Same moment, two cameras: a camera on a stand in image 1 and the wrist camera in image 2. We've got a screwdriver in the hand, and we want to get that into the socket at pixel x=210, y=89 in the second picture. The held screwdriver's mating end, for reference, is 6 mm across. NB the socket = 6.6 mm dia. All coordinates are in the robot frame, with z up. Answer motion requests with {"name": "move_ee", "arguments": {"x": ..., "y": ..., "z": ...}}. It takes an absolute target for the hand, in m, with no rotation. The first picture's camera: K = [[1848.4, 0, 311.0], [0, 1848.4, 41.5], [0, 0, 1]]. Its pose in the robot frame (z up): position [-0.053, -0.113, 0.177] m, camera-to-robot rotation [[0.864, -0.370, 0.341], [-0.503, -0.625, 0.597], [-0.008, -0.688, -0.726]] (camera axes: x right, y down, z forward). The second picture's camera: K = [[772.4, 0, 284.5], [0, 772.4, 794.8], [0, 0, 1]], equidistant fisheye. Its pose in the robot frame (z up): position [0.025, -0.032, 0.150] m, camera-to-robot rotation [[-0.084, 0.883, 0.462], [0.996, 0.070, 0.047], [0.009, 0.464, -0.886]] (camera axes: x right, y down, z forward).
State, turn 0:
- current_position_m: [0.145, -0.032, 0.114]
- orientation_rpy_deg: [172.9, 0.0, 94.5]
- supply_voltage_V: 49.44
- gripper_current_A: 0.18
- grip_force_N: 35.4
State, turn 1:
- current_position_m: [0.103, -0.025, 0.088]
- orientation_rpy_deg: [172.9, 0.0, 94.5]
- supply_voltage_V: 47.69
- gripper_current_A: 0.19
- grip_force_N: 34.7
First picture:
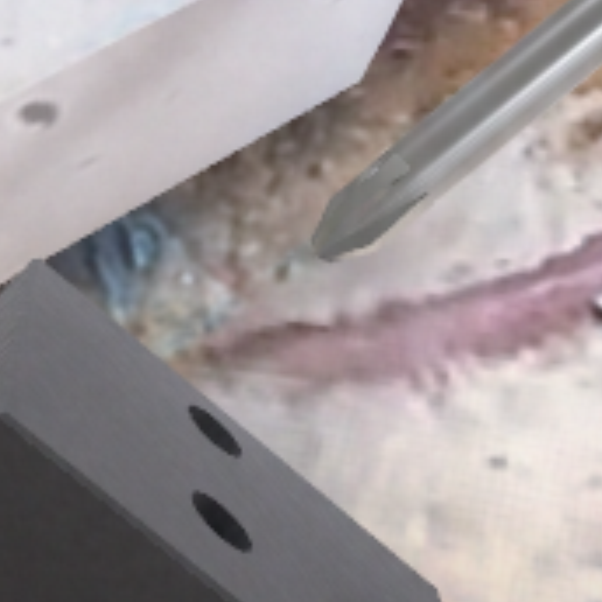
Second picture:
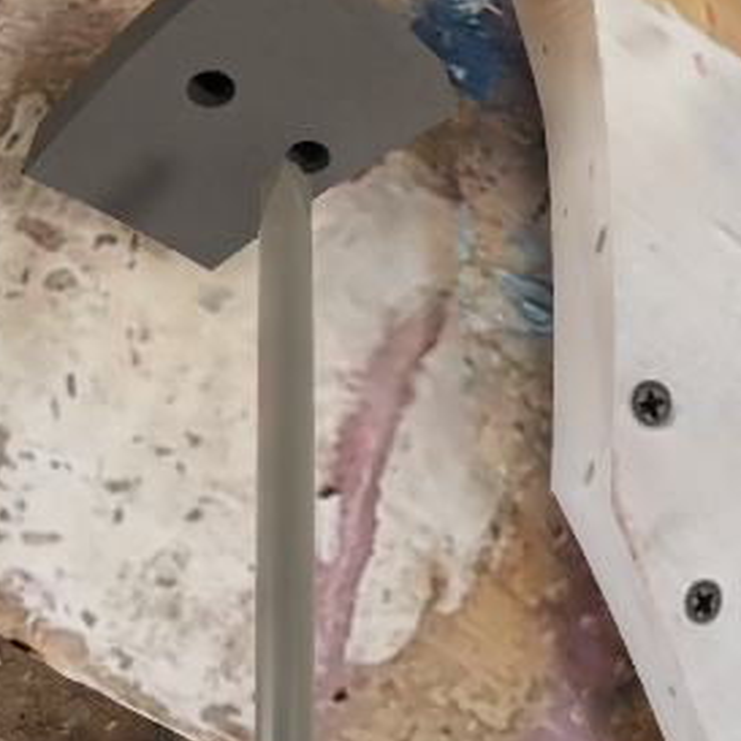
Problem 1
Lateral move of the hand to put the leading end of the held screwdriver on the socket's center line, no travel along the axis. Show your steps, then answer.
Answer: Now at [0.103, -0.025, 0.088]
Move by [0.001, -0.010, -0.001]
x: 0.103 + 0.001 = 0.104
y: -0.025 - 0.010 = -0.035
z: 0.088 - 0.001 = 0.087
So: {"name": "move_ee", "arguments": {"x": 0.104, "y": -0.035, "z": 0.087}}
